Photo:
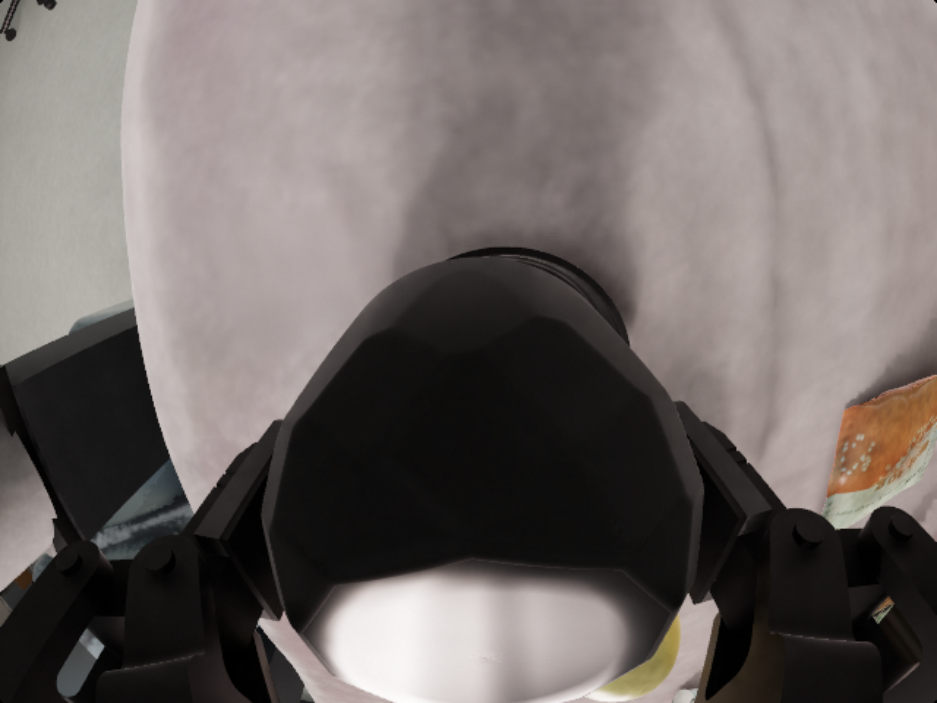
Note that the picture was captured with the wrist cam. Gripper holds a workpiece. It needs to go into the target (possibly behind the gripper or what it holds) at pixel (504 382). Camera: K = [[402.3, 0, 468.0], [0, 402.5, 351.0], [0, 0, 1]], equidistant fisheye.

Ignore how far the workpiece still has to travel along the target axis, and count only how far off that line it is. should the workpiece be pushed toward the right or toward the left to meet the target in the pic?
toward the right
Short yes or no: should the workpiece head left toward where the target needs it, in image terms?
No
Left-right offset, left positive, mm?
7.9 mm
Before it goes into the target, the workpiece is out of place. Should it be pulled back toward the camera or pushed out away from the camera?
Pushed out
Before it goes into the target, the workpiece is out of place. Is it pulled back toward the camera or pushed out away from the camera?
Pulled back
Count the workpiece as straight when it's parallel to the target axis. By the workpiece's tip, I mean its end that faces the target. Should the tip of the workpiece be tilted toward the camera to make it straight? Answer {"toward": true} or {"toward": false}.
{"toward": false}
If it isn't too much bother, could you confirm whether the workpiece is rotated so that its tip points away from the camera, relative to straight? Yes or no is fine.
No
